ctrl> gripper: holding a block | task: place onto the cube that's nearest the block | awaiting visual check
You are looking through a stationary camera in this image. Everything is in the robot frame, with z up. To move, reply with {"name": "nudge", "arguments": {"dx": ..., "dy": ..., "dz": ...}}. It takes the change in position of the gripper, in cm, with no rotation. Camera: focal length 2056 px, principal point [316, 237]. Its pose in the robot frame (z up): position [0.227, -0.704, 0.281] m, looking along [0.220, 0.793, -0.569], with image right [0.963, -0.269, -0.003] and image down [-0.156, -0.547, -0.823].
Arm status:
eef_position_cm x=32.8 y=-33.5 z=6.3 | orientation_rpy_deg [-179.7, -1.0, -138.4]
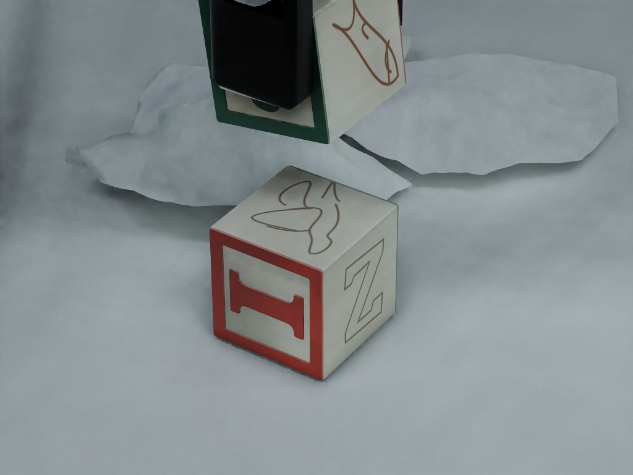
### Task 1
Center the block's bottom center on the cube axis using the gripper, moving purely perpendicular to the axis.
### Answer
{"name": "nudge", "arguments": {"dx": -0.5, "dy": -1.0, "dz": 0.0}}
